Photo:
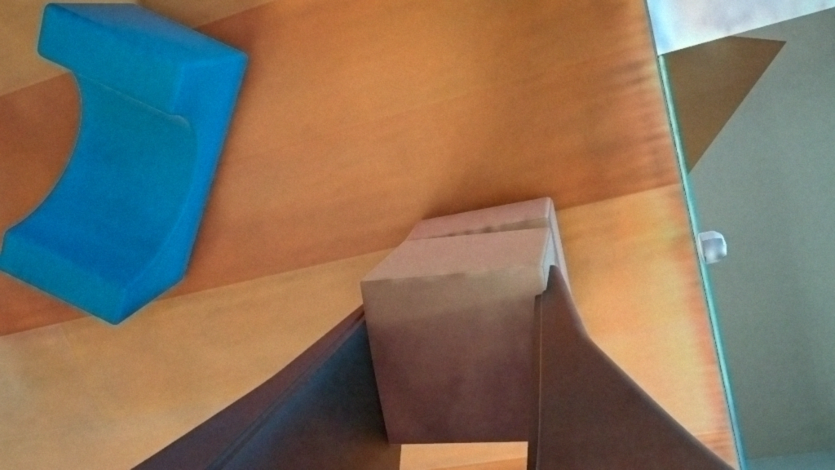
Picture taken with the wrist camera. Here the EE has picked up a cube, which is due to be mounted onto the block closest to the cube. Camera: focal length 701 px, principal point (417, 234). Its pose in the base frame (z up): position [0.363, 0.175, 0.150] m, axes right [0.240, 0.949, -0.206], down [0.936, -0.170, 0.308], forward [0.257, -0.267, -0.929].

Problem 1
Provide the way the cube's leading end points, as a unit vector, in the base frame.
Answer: [0.10, -0.01, -0.99]
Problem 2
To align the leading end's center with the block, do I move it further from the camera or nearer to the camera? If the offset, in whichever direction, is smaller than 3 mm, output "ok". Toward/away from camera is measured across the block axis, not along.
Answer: ok
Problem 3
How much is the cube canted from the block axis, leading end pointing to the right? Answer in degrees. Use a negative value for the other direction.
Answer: 2
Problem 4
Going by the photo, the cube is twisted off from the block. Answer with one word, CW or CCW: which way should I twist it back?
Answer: CCW
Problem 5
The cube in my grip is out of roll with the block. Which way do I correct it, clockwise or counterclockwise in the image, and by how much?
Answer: Counterclockwise, by 5°.
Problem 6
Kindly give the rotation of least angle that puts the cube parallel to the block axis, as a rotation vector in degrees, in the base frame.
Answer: [0, 6, 0]
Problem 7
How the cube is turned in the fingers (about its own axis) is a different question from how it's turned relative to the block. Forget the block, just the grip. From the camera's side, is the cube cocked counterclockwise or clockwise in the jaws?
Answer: clockwise
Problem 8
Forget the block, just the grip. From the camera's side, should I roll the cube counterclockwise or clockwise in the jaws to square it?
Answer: counterclockwise
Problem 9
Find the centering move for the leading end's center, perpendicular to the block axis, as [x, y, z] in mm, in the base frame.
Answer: [-0.1, 0.5, 0.0]
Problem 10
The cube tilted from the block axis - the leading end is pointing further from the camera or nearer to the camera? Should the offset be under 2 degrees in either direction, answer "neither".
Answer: Further
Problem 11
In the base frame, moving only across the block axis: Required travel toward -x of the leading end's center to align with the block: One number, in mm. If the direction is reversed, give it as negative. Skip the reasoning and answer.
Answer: 0.1
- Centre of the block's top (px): (488, 296)
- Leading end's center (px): (483, 304)
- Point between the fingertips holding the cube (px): (463, 294)
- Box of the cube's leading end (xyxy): [402, 226, 566, 376]
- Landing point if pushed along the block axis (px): (486, 296)
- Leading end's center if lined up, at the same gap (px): (486, 304)
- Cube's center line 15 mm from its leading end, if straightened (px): (474, 338)
